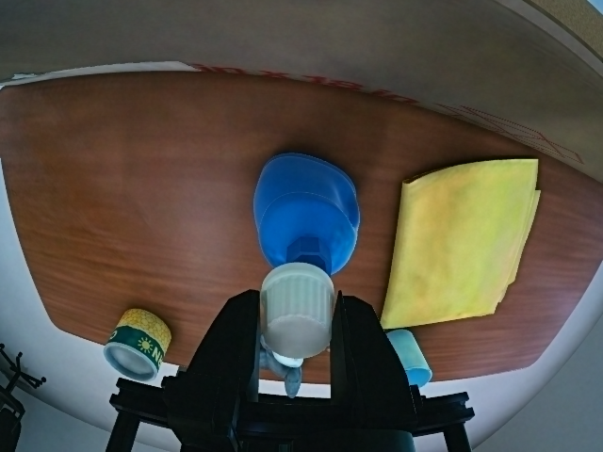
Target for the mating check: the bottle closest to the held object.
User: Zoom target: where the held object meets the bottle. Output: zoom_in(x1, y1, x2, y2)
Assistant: zoom_in(210, 200, 370, 360)
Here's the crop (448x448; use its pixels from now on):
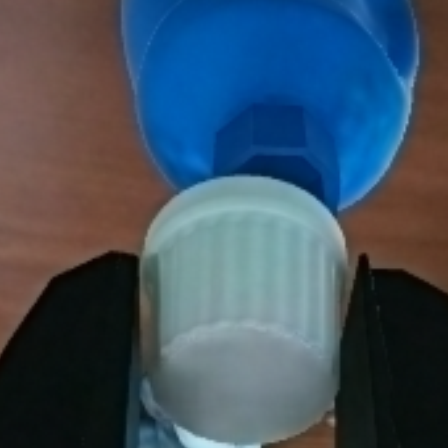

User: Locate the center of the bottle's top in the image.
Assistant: (275, 201)

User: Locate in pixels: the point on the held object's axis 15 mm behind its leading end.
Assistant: (244, 336)

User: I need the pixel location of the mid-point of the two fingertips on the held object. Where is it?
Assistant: (241, 337)

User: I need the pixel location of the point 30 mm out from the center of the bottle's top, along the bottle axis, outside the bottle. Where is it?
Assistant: (281, 343)

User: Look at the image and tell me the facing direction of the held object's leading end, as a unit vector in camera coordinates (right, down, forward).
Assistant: [0.00, -0.45, 0.89]

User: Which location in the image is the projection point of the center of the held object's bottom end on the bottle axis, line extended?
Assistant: (278, 280)

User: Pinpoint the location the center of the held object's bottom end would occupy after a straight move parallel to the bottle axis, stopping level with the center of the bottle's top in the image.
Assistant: (245, 175)

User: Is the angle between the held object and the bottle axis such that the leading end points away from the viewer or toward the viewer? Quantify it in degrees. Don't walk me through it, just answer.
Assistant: 0°

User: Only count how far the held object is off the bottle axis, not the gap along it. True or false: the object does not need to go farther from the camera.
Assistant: False

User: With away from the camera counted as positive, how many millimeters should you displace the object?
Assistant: 5 mm
